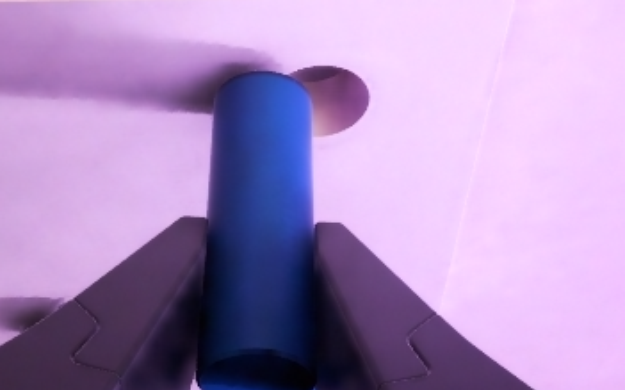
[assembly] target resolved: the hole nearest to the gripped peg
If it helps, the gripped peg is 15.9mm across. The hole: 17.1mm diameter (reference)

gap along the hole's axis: 4 mm
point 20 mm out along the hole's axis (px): [331, 195]
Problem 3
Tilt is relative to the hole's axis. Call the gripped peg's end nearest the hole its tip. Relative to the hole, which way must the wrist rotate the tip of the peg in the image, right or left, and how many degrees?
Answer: Left, 4.7 degrees
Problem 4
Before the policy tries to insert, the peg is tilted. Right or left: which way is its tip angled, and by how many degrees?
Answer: Right, 4.7 degrees
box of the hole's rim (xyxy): [267, 66, 368, 137]
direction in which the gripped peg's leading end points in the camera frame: [-0.01, -0.71, 0.71]
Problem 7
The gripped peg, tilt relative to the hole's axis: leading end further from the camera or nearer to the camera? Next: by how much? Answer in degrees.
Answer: nearer, 1.1 deg
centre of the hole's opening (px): [318, 103]
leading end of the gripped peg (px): [262, 102]
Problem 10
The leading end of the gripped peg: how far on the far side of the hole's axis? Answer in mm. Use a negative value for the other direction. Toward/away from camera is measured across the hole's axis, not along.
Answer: -5
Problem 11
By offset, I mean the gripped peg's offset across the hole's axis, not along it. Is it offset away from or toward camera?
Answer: Toward
